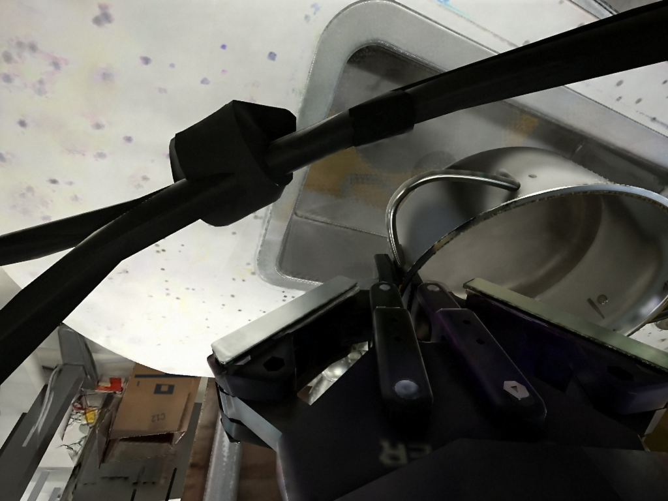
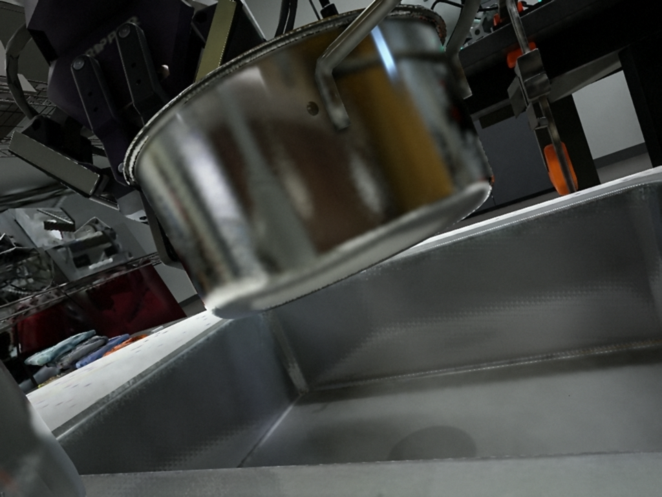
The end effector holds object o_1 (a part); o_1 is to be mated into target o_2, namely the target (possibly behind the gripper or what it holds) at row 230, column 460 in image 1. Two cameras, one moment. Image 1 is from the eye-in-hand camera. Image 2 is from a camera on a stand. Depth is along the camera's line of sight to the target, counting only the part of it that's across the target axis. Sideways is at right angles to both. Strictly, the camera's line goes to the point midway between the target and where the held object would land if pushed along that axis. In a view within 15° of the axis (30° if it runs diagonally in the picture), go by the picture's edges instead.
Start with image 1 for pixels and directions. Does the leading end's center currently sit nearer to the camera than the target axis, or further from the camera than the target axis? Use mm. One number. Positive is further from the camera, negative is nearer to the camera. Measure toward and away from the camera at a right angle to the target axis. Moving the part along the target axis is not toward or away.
-7.0
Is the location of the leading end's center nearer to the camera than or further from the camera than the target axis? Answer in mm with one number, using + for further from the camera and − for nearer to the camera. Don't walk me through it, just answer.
-7.0
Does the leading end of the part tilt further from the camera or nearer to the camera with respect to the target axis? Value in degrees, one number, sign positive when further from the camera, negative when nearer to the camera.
6
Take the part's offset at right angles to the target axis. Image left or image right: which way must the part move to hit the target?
Image left
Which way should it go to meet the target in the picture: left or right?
Left
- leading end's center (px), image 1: (478, 234)
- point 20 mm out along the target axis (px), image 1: (471, 250)
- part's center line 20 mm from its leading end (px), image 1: (491, 254)
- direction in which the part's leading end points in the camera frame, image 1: [-0.01, -0.62, 0.78]
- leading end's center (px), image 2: (355, 262)
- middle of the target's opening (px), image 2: (366, 310)
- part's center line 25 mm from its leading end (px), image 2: (329, 205)
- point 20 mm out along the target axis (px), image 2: (346, 262)
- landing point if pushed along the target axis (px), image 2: (371, 301)
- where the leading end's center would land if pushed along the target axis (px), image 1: (468, 217)
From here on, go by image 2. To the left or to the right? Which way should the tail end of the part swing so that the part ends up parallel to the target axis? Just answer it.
right
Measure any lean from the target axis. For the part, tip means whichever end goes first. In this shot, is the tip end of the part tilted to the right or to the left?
It's tilted to the right.
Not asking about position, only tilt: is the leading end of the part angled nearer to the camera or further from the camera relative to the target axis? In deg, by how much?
5° nearer
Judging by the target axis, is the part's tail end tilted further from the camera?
yes
